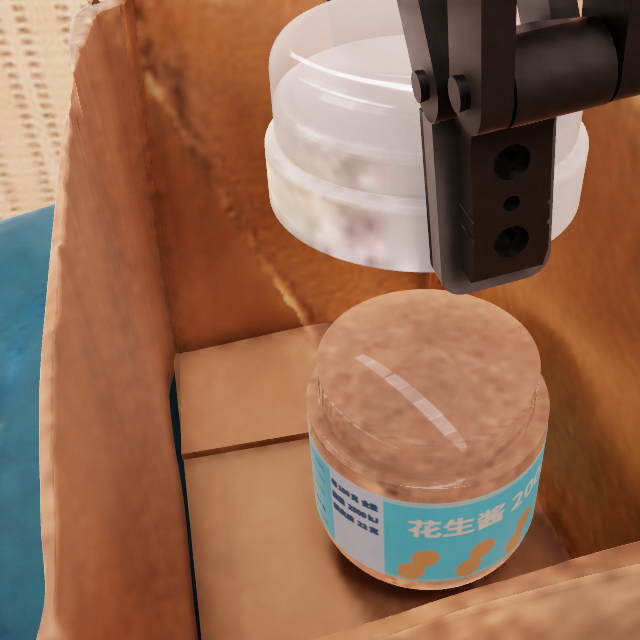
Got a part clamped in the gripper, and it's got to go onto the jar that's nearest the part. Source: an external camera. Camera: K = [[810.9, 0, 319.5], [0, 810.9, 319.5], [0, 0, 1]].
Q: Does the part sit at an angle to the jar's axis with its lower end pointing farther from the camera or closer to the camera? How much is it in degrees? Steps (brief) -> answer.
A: If it were straight, the part would be seen about 60° from end-on
It's seen about 61° from end-on
Its top leans 61 - 60 = 1° farther from the camera, so its lower end points closer to the camera
So: 1° closer
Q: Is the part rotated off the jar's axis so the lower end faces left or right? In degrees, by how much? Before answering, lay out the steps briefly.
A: Lower end at (421, 185)
10 mm back along its center line: (422, 146)
If it were straight, that would be at (422, 146)
The difference has a component of 0.8 px right
At about 4.48 px/mm, that's 0.8 / 4.48 = 0.2 mm
Its top leans asin(0.2 / 10) = 1° that way, so its lower end points left
So: 1° left
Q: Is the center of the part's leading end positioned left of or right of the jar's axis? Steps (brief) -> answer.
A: Lower end at (421, 185), jar at (426, 355)
Gap along the axis ≈ 54.0 mm
Pushed straight on, it lands at (418, 358)
Its miss has a component of 8.2 px left
Scale that way ≈ 3.66 px/mm
Offset = 8.2 / 3.66 = 2.2 mm
So: left
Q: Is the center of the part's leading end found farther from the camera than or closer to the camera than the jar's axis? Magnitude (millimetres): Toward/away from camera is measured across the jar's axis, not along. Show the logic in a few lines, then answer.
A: Lower end at (421, 185), jar at (426, 355)
Gap along the axis ≈ 54.0 mm
Pushed straight on, it lands at (418, 358)
Its miss has a component of 3.2 px closer to the camera
Scale that way ≈ 2.42 px/mm
Offset = 3.2 / 2.42 = 1.3 mm
So: 1.3 mm closer
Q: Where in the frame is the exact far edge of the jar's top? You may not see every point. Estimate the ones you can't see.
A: (427, 288)
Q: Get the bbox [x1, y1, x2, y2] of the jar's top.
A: [316, 289, 540, 437]
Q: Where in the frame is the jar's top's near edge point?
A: (425, 438)
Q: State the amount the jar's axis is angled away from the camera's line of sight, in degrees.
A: 48
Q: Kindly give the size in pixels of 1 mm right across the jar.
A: 3.7
